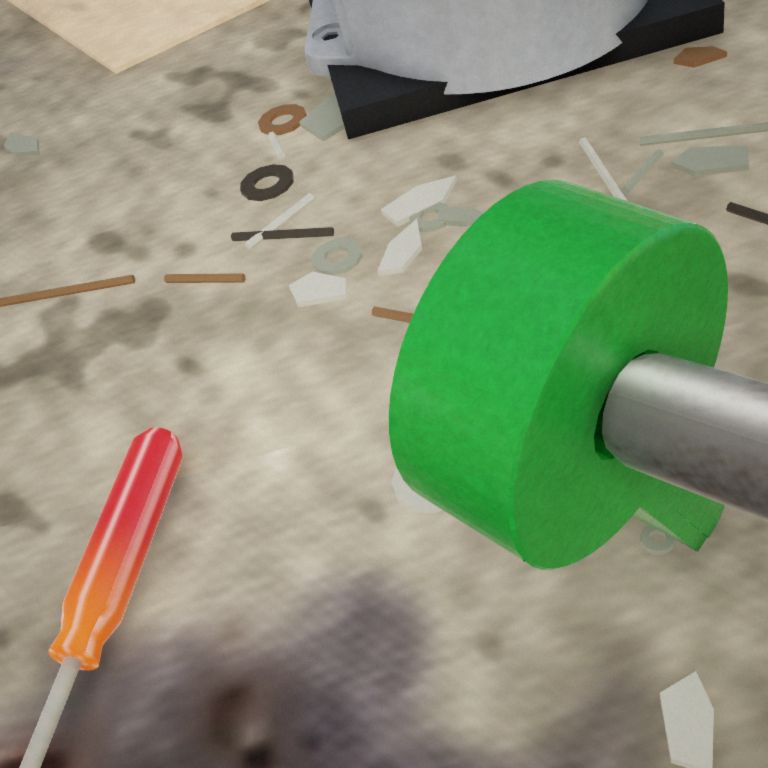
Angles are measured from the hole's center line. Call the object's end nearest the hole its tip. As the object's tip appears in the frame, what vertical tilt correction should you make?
Tip tilted up
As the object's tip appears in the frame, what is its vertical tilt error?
Tip tilted down
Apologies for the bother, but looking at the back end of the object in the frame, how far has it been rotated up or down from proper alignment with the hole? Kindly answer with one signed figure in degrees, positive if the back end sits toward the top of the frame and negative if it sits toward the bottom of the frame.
+6°
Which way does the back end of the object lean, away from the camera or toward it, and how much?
Toward the camera, 7 degrees.
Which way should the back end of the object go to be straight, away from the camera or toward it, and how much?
Away from the camera, 7 degrees.
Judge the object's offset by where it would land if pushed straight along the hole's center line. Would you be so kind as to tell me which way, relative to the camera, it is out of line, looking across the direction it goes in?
Toward the camera
